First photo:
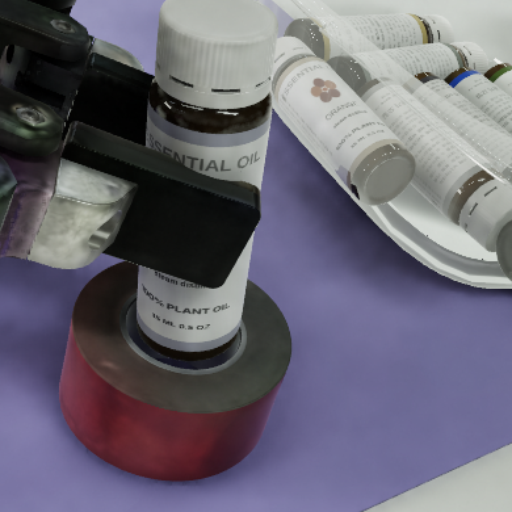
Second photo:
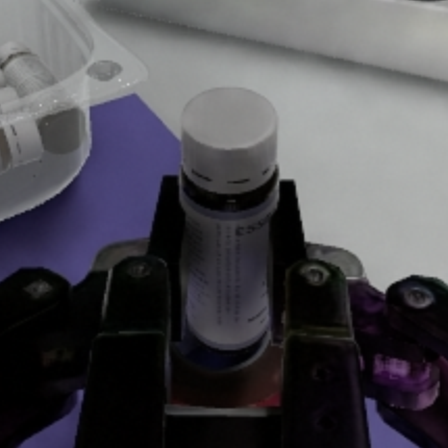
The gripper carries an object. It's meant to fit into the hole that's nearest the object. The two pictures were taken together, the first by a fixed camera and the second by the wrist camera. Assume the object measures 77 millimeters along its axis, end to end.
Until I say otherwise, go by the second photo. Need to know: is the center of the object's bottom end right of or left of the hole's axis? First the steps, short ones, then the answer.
Bottom at (228,319), hole at (220,326)
Gap along the axis ≈ 2.2 mm
Pushed straight in, it lands at (228,324)
Its miss has a component of 8.2 px right
Scale that way ≈ 3.49 px/mm
Offset = 8.2 / 3.49 = 2.3 mm
So: Right
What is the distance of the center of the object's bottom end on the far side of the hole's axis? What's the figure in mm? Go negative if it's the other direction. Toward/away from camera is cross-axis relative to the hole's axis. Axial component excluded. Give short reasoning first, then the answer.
The second photo: bottom at (228,319), hole at (220,326)
The first photo: bottom at (187,327), hole at (183,327)
Let g be the gap along the axis, d the offset away from the second photo's camera, and s the offset to the right in the second photo
s ≈ 2.3 mm
In the second photo it looks 1.8 mm out along the axis: 0.63 g + 0.78 d - 0.01 s = 1.8
In the first photo it looks 1.0 mm across the axis (right is positive): 0.99 d + 0.14 s = 1.0
Solving: g = 2.0 mm, d = 0.7 mm
So: 0.7
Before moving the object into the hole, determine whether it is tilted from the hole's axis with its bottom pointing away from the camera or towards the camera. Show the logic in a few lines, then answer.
If it were straight, the object would be seen about 40° from end-on
It's seen about 33° from end-on
Its upper end leans 40 - 33 = 7° towards the camera, so its bottom points away from the camera
So: Away
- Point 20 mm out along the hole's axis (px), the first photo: (200,262)
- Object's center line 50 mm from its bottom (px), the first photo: (206,141)
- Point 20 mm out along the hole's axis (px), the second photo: (220,277)
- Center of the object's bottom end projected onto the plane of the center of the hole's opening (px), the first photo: (185,334)
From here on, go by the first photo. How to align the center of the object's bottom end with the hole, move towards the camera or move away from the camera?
Away
